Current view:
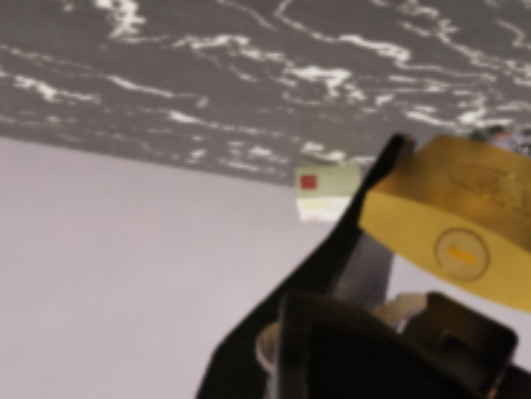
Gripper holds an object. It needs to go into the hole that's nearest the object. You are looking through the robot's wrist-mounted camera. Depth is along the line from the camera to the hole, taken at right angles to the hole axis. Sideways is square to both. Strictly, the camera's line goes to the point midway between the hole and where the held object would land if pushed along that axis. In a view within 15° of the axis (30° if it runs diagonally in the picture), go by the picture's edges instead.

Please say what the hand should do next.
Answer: Tilt the object's tail end 11 degrees to the right, pivoting on its leading end. Twist it 6 degrees clockwise, as seen from its tail end. Move the object 2 mm away from the viewer. Then guide it straight in.
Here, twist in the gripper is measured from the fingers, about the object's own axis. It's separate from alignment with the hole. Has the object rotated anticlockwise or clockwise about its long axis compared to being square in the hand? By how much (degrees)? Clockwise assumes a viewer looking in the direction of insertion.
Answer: Unclear from this view: probably between 16 degrees clockwise and 12 degrees anticlockwise. I'd look again from closer, or from another side.
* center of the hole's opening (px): (461, 255)
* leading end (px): (422, 297)
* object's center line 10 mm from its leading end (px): (393, 314)
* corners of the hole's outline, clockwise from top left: (449, 244), (476, 256), (473, 266), (446, 253)
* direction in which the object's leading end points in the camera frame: [0.56, -0.31, 0.77]
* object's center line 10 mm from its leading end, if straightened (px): (400, 322)
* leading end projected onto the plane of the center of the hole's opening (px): (465, 250)
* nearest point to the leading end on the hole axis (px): (417, 303)
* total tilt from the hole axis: 11 degrees
